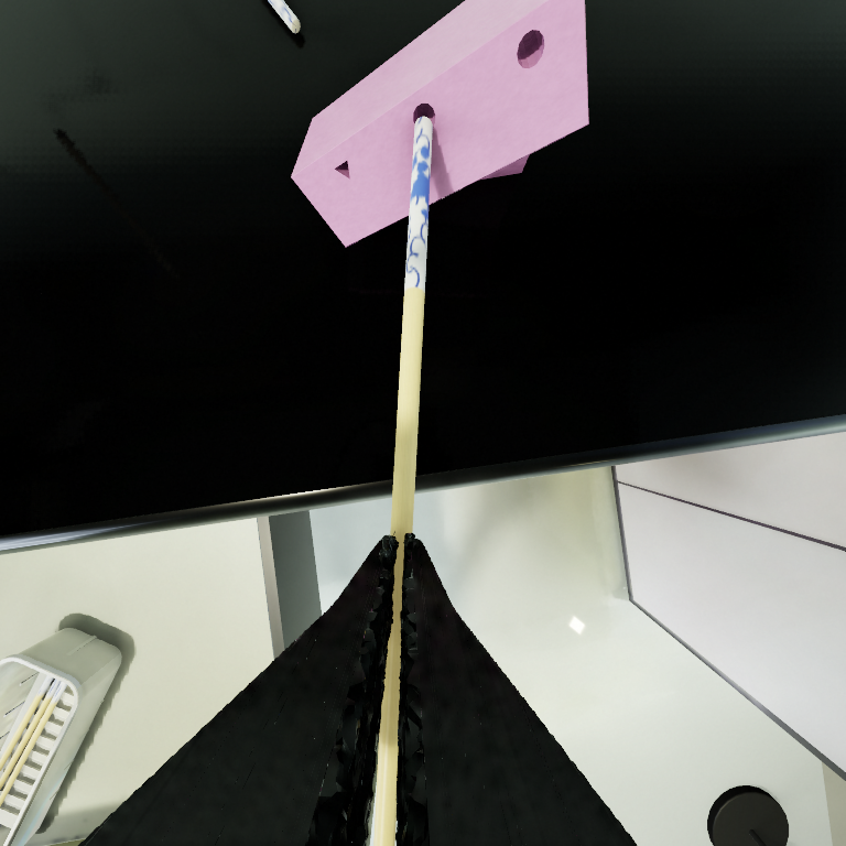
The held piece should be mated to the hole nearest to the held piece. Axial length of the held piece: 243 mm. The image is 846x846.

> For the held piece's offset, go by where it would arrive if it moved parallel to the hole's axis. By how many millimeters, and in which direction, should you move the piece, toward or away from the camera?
2 mm toward the camera
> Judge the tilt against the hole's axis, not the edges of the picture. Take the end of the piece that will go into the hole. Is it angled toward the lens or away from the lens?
Toward the lens
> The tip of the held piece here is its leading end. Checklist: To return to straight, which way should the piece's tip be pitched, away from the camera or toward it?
The tip should be pitched 13° away from the camera.
